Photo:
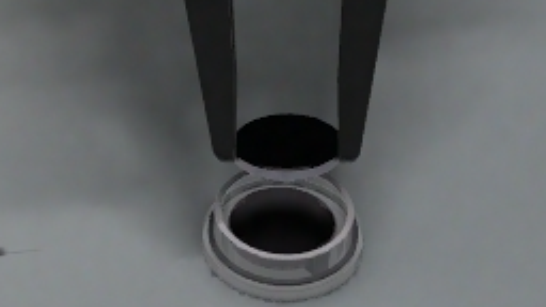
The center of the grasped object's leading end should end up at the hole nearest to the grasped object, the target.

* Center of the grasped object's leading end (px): (287,155)
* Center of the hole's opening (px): (284,210)
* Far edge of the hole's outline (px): (286,167)
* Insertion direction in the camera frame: [0.01, 0.74, 0.67]
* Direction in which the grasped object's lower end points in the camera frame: [0.04, 0.86, 0.50]
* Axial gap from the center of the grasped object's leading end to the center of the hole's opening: 11.2 mm
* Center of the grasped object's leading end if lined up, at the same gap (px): (286,165)
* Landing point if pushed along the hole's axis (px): (284,200)
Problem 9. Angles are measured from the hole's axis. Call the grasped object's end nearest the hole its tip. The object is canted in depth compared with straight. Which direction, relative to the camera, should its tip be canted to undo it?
Away from the camera
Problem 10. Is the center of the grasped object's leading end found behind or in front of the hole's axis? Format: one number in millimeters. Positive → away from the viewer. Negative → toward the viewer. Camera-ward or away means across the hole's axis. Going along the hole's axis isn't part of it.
2.4
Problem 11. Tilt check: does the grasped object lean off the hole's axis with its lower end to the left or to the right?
Right
